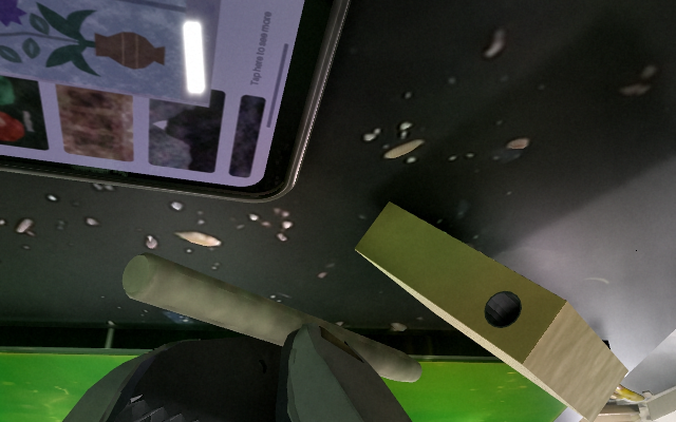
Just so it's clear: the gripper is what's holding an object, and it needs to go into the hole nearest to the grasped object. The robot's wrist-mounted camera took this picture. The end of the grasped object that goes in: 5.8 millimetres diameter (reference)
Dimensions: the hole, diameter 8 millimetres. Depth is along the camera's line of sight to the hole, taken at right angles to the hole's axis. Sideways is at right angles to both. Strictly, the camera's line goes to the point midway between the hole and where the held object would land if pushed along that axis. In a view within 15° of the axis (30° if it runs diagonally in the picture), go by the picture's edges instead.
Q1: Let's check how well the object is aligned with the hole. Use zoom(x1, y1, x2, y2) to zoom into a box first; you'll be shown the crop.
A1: zoom(320, 202, 540, 422)
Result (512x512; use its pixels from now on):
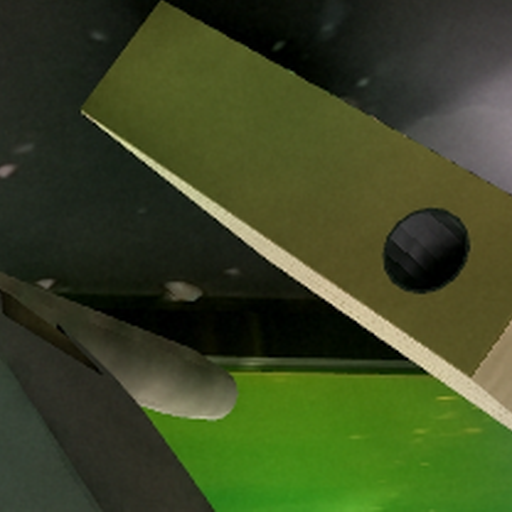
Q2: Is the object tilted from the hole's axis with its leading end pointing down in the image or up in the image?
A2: Up
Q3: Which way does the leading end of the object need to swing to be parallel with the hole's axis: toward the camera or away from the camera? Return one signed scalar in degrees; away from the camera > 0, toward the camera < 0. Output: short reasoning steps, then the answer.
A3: Leading end at [226, 397]
20 mm back along its center line: [101, 354]
If it were straight, that would be at [99, 316]
The difference has a component of 23.5 px toward the camera
At about 10.11 px/mm, that's 23.5 / 10.11 = 2.3 mm
Its back end leans asin(2.3 / 20) = 7° that way, so its leading end points away from the camera
Final answer: -7
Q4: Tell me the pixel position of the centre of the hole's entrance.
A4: [425, 250]
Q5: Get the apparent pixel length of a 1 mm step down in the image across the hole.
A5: 10.4
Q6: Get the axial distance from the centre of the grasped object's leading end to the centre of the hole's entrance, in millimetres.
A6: 15.9 mm
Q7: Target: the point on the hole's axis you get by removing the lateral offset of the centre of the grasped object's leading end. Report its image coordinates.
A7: [352, 182]
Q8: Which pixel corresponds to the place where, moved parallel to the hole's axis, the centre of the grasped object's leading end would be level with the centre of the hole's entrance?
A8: [310, 451]
